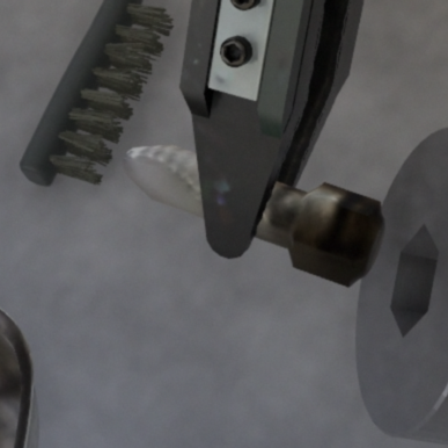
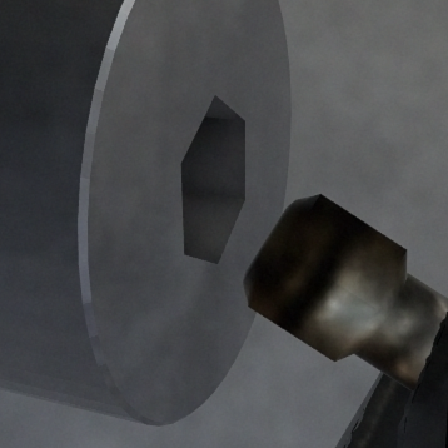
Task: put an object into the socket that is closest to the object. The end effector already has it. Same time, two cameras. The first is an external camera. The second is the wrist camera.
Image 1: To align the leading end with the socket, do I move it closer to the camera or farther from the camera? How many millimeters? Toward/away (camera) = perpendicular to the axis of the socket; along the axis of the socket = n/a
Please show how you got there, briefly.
Image 1: leading end at (376, 248), socket at (413, 280)
Image 2: leading end at (266, 239), socket at (216, 183)
Let g be the gap along the axis, d the offset away from image 1's camera, and s the offset downward in image 1
s ≈ -4.6 mm
In image 1 it looks 8.3 mm out along the axis: 0.93 g + 0.38 d = 8.3
In image 2 it looks 5.9 mm across the axis (down is positive): 0.68 d - 0.74 s = 5.9
Solving: g = 7.4 mm, d = 3.7 mm
Final answer: closer, 3.7 mm

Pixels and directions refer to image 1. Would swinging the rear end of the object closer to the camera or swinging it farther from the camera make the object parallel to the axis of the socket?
closer

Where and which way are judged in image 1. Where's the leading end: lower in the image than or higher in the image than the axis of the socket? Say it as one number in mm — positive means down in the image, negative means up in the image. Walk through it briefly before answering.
Leading end at (376, 248), socket at (413, 280)
Gap along the axis ≈ 7.5 mm
Pushed straight in, it lands at (411, 255)
Its miss has a component of 23.8 px up in the image
Scale that way ≈ 5.12 px/mm
Offset = 23.8 / 5.12 = 4.6 mm
Final answer: -4.6

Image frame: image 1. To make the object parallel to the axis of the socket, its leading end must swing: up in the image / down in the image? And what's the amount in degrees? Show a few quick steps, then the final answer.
Leading end at (376, 248)
50 mm back along its center line: (147, 167)
If it were straight, that would be at (124, 196)
The difference has a component of 36.2 px up in the image
At about 5.2 px/mm, that's 36.2 / 5.2 = 7.0 mm
Its rear end leans asin(7.0 / 50) = 8° that way, so its leading end points down in the image
Final answer: up, 8°
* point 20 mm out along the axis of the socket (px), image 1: (317, 261)
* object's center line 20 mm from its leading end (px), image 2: (403, 327)
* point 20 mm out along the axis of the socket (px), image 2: (374, 204)
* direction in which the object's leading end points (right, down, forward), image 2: [-0.84, -0.54, -0.03]
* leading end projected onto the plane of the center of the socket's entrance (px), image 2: (209, 230)

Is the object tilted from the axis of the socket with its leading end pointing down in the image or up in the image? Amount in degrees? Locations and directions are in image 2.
up, 25°

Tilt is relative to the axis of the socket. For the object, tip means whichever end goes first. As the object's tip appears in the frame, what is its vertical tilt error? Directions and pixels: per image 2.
Tip tilted up
